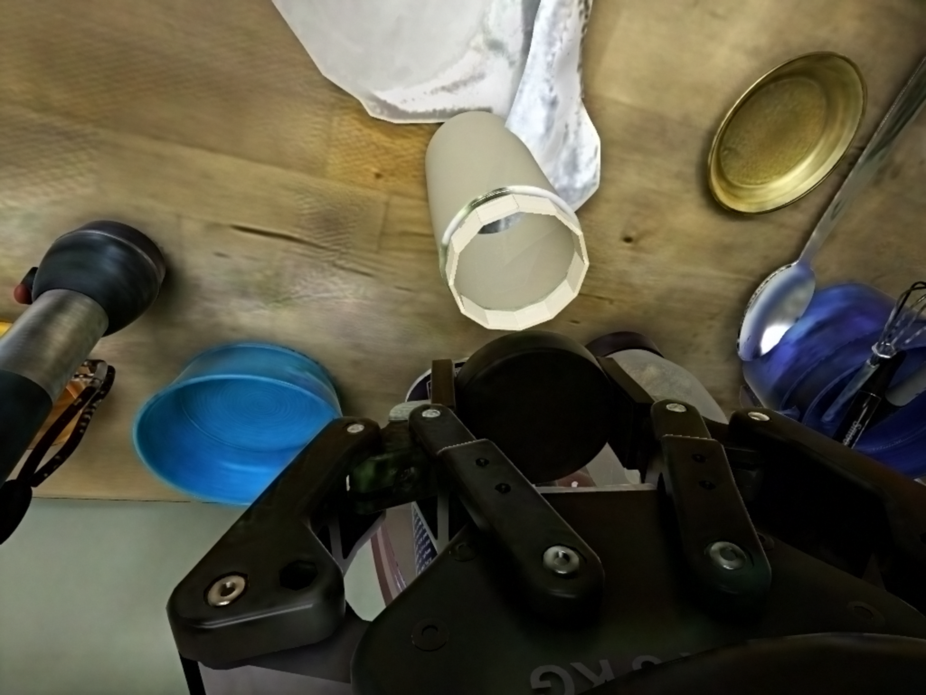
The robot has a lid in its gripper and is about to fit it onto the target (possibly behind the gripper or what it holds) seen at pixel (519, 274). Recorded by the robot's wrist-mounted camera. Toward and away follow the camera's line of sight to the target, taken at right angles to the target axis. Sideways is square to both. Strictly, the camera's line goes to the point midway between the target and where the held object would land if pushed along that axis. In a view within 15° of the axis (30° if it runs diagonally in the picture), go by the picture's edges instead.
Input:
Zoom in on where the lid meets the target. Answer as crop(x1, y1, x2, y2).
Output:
crop(320, 110, 720, 510)
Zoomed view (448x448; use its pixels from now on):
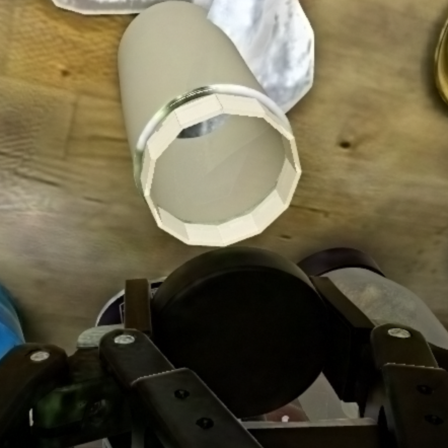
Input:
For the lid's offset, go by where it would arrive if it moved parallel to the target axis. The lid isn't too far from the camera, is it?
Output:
Yes, it is.
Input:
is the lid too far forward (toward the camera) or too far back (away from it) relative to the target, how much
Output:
too far back, 33 mm
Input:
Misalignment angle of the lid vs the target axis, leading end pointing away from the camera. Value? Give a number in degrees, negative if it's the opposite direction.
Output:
+14
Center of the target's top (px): (223, 184)
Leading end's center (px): (232, 323)
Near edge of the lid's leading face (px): (203, 251)
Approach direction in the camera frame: [-0.14, -0.63, 0.76]
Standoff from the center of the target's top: 21 mm
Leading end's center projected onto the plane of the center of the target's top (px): (217, 278)
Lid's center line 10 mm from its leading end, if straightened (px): (241, 349)
